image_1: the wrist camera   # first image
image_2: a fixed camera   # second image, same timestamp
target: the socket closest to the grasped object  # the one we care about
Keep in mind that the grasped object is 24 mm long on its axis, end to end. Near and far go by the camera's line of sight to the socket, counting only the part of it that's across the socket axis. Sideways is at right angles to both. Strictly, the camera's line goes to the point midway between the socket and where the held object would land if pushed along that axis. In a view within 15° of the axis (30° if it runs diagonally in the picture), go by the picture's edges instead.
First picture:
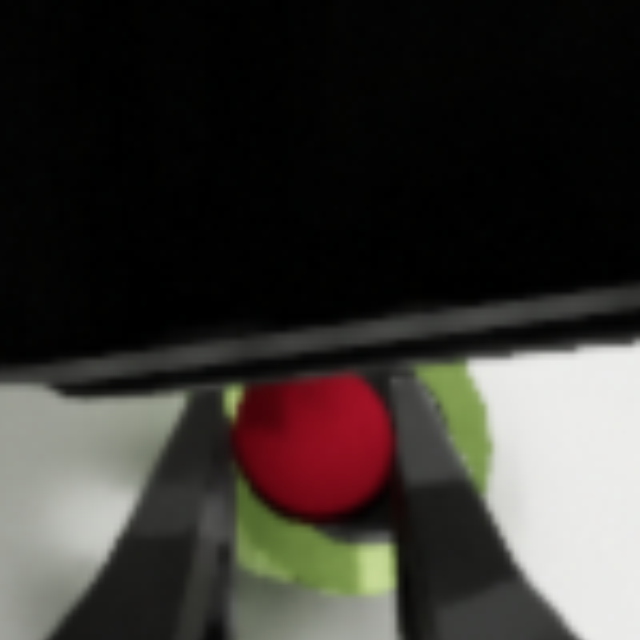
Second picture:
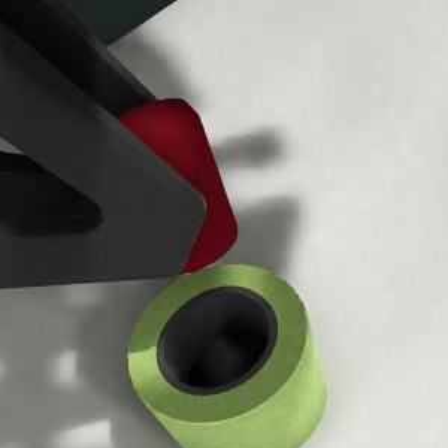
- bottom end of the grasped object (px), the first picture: [312, 446]
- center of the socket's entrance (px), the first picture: [361, 450]
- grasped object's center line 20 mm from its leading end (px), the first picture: [326, 443]
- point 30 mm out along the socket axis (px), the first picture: [464, 446]
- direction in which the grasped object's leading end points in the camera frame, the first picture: [-0.02, -0.04, 1.00]
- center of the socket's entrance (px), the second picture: [214, 337]
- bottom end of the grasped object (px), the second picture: [192, 245]
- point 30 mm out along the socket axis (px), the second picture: [158, 232]
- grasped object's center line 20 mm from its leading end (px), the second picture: [153, 142]
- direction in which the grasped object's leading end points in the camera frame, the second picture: [0.26, 0.70, 0.67]
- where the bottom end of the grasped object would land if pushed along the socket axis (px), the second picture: [214, 291]
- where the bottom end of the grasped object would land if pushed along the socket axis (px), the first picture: [275, 448]
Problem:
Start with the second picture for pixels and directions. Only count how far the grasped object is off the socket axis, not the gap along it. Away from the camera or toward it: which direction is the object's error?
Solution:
Away from the camera.
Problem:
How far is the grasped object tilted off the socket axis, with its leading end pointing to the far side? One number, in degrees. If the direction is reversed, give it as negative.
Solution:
-14
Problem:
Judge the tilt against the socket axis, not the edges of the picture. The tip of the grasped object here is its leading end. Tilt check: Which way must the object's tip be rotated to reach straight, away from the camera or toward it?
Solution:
The tip must be rotated 14° away from the camera.
